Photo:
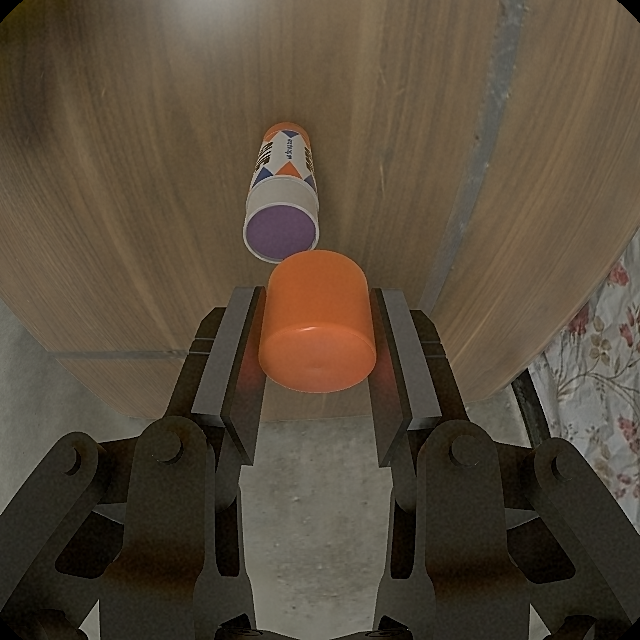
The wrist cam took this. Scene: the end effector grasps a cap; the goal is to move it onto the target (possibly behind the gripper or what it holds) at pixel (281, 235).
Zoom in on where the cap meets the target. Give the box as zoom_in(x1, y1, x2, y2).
zoom_in(140, 160, 450, 470)
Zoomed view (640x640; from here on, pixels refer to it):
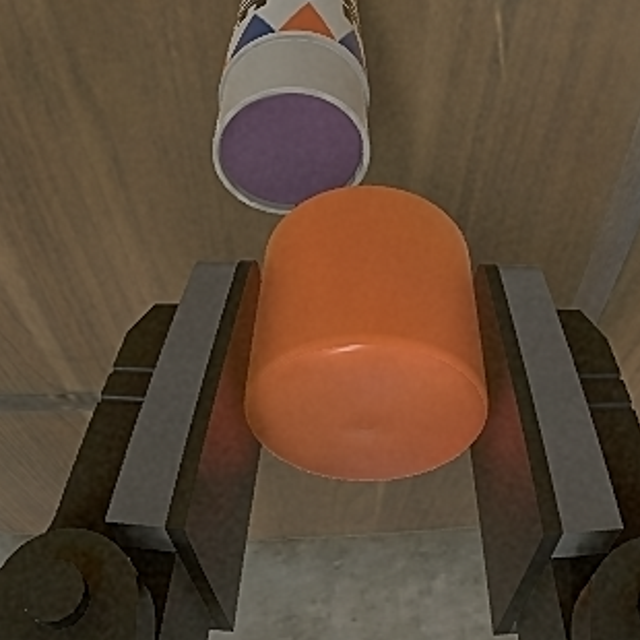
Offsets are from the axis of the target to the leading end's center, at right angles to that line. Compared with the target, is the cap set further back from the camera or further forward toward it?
Further back
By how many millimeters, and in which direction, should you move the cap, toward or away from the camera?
2 mm toward the camera
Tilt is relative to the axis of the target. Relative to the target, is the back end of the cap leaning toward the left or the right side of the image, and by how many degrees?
Toward the left side, 4.3 degrees
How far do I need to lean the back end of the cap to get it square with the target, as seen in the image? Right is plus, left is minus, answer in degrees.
4.3°
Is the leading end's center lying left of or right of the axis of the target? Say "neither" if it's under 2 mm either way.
Right
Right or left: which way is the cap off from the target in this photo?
It's off to the right.
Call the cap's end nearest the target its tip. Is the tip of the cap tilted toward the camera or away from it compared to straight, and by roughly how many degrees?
Away from the camera, 4.5°
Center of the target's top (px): (291, 156)
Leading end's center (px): (367, 269)
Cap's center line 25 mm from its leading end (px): (366, 427)
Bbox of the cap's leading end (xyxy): [265, 184, 468, 337]
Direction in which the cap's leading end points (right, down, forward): [0.00, -0.74, 0.68]
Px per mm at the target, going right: 6.4
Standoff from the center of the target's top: 23 mm
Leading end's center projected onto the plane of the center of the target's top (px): (357, 165)
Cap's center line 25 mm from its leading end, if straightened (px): (383, 436)
